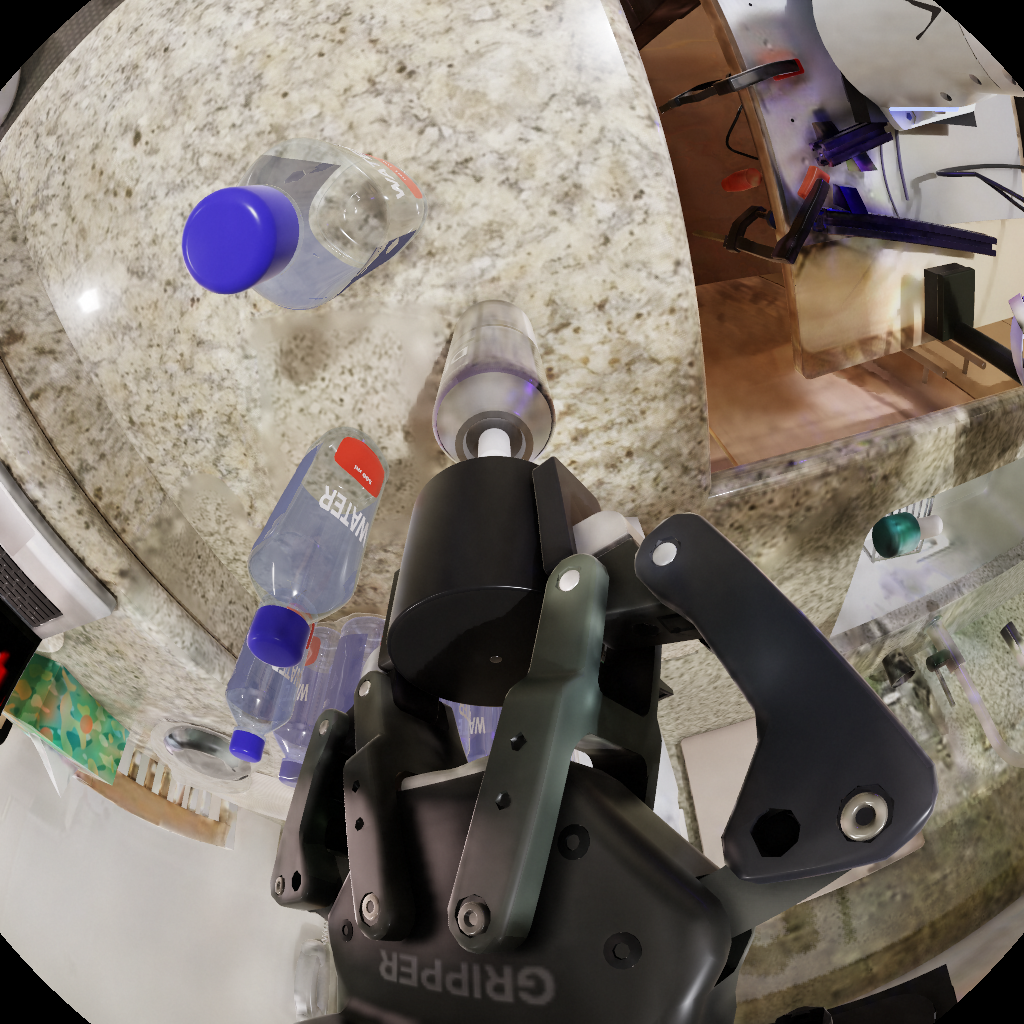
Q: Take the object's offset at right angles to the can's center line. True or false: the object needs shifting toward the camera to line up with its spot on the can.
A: True
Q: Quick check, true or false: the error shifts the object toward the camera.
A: False
